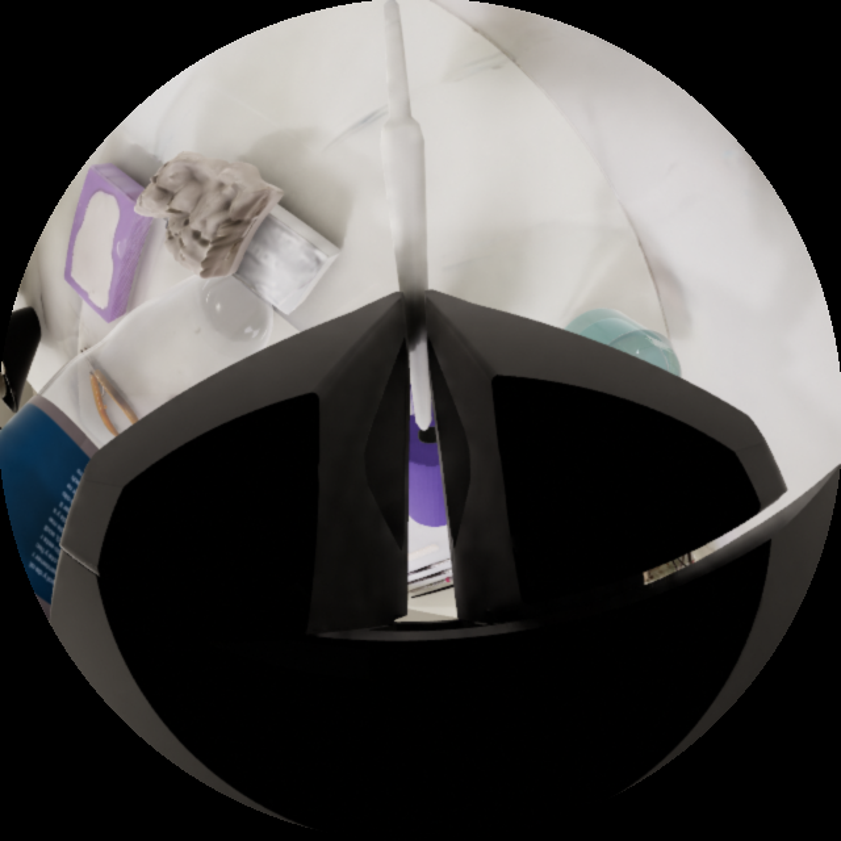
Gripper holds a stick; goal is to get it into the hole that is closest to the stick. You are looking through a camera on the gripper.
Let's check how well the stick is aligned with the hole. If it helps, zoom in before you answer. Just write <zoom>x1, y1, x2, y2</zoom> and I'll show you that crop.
<zoom>370, 330, 520, 480</zoom>
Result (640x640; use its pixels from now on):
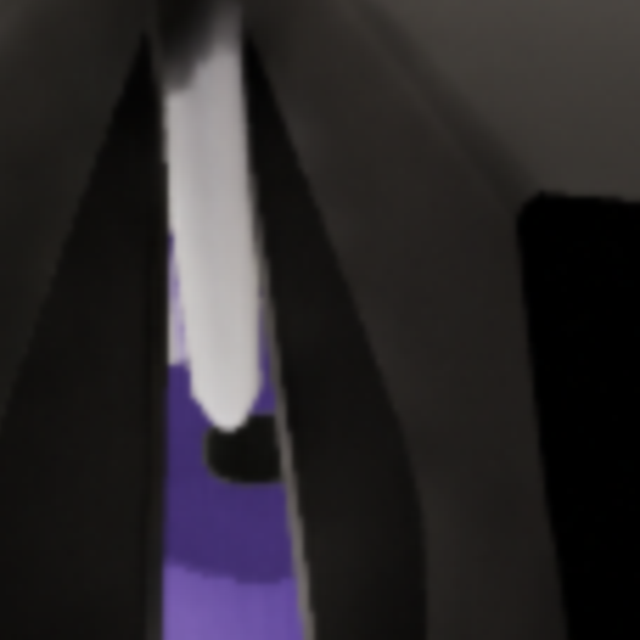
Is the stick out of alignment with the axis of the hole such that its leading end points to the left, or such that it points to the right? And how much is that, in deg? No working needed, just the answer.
0 degrees
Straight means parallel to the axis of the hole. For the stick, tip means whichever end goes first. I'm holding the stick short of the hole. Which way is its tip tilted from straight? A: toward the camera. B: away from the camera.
B
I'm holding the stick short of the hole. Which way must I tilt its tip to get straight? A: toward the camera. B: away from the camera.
A
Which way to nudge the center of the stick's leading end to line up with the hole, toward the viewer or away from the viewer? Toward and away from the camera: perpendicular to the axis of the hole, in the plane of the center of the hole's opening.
away
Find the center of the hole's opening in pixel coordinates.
[263, 447]
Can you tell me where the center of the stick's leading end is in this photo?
[228, 419]
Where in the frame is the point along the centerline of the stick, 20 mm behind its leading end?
[215, 231]
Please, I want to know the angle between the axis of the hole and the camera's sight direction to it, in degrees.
48
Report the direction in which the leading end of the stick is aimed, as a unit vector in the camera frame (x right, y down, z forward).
[0.06, 0.72, 0.69]
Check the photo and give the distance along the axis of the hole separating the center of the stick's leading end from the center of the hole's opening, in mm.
10
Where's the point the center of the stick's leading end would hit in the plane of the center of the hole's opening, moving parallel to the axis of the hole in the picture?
[234, 499]
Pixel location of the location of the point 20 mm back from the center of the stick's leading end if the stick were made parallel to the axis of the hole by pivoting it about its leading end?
[214, 219]
